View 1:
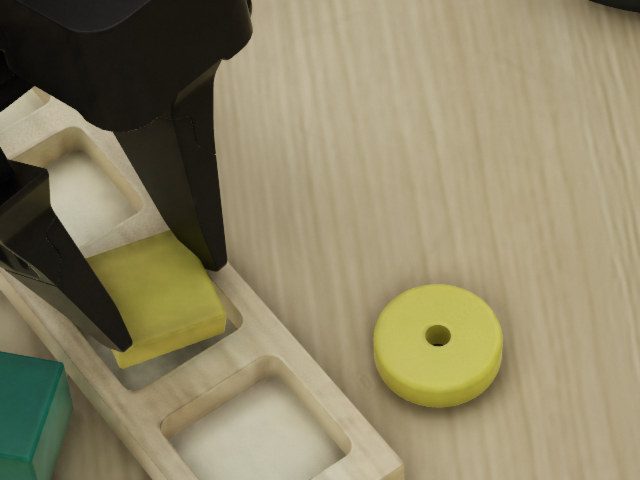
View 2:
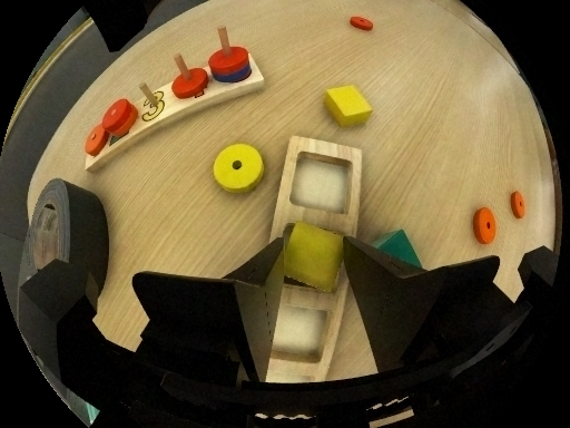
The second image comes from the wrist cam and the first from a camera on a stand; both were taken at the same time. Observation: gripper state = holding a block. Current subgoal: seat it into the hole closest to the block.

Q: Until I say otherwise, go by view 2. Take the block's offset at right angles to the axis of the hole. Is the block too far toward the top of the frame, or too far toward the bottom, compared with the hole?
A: Too far toward the top
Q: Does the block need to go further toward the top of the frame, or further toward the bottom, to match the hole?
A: Further toward the bottom
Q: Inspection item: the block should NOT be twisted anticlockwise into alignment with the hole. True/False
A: False
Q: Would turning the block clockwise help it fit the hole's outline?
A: No.
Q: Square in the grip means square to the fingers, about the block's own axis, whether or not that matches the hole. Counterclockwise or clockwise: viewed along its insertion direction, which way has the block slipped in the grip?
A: It has slipped clockwise in the grip.
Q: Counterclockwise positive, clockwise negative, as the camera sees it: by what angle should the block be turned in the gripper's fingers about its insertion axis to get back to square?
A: 22°
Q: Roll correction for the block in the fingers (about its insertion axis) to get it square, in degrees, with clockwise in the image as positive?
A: -22°
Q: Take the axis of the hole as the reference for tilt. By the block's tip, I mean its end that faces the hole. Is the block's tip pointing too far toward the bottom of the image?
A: Yes
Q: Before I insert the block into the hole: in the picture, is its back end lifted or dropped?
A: Lifted
